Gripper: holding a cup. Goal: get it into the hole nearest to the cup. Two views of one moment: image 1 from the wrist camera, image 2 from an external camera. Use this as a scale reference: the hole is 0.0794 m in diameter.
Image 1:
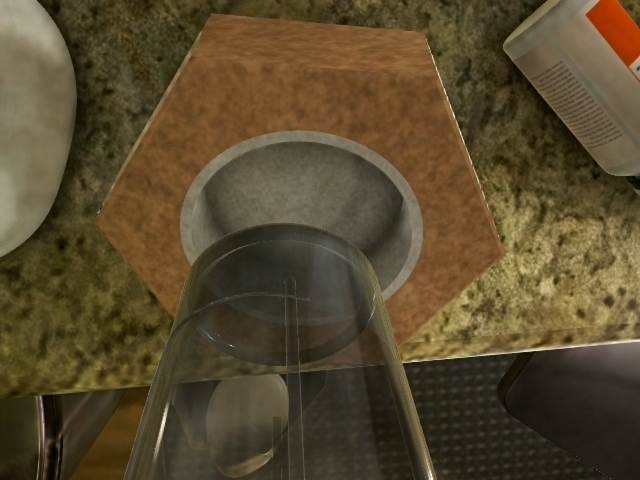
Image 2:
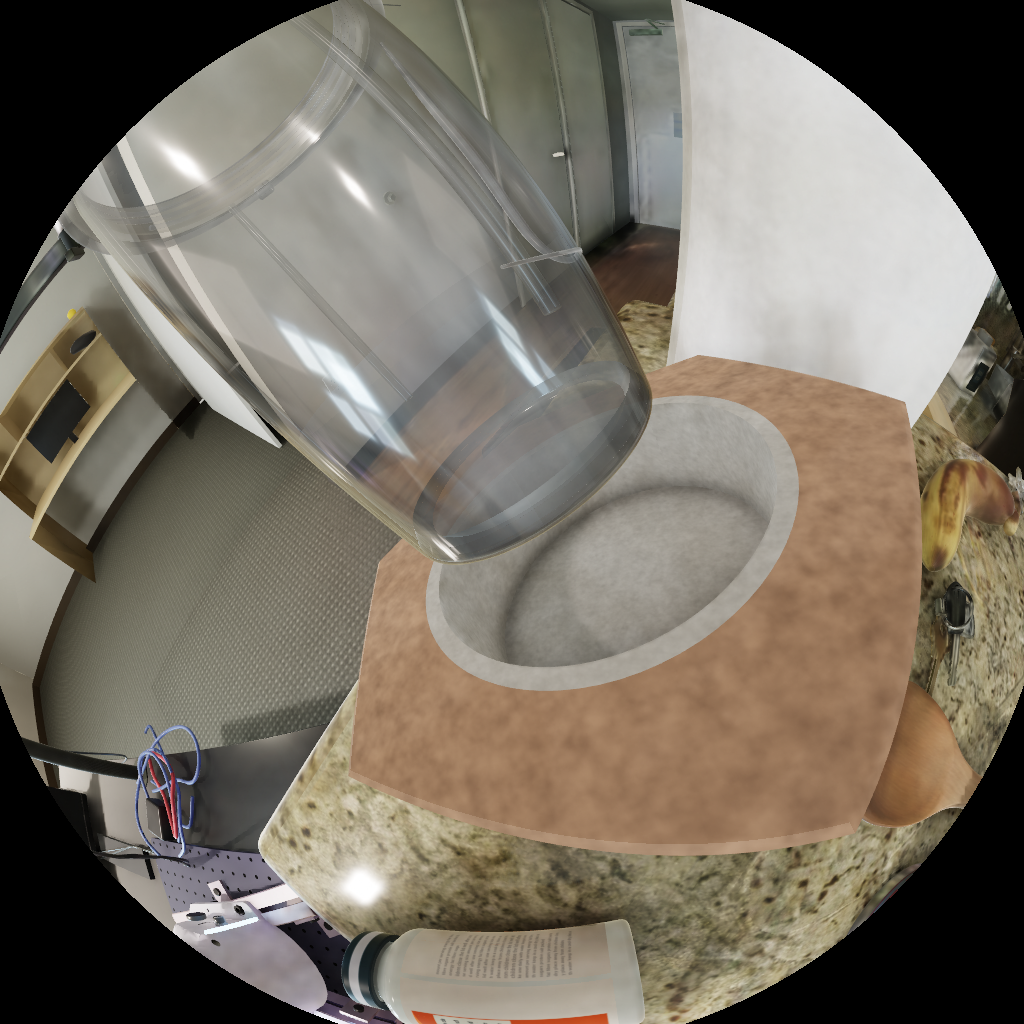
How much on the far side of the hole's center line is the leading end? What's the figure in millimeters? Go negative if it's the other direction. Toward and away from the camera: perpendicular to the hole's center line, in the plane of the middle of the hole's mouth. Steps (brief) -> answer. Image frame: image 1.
Image 1: leading end at (282, 293), hole at (301, 239)
Image 2: leading end at (529, 460), hole at (588, 498)
Let g be the gap along the axis, d the offset away from image 1's camera, and s the offset to the right in image 1
s ≈ -5.6 mm
In image 1 it looks 20.4 mm out along the axis: 0.61 g + 0.8 d + 0.02 s = 20.4
In image 2 it looks 16.0 mm out along the axis: 0.85 g + 0.42 d - 0.32 s = 16.0
Solving: g = 6.5 mm, d = 20.7 mm
=> 20.7

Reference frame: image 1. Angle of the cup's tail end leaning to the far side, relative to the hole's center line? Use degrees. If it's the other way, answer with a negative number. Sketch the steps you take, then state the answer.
If it were straight, the cup would be seen about 42° from end-on
It's seen about 45° from end-on
Its tail end leans 45 - 42 = 3° to the far side, so its leading end points to the near side
=> 3

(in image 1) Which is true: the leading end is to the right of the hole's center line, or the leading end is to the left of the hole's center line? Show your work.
Leading end at (282, 293), hole at (301, 239)
Gap along the axis ≈ 6.5 mm
Pushed straight in, it lands at (283, 281)
Its miss has a component of 15.2 px left
Scale that way ≈ 2.7 px/mm
Offset = 15.2 / 2.7 = 5.6 mm
=> Left

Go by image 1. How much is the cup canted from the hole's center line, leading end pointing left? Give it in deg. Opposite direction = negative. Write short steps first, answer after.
Leading end at (282, 293)
50 mm back along its center line: (283, 407)
If it were straight, that would be at (272, 401)
The difference has a component of 11.6 px right
At about 3.22 px/mm, that's 11.6 / 3.22 = 3.6 mm
Its tail end leans asin(3.6 / 50) = 4° that way, so its leading end points left
=> 4

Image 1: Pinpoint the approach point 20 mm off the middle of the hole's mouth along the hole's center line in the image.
(299, 275)

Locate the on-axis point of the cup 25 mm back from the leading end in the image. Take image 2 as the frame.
(469, 384)

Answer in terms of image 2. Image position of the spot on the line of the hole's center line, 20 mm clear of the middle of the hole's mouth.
(544, 422)

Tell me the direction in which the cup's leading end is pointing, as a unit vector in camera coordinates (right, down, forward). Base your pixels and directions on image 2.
[0.59, 0.68, 0.44]

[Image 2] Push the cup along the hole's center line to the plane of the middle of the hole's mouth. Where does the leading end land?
(541, 479)
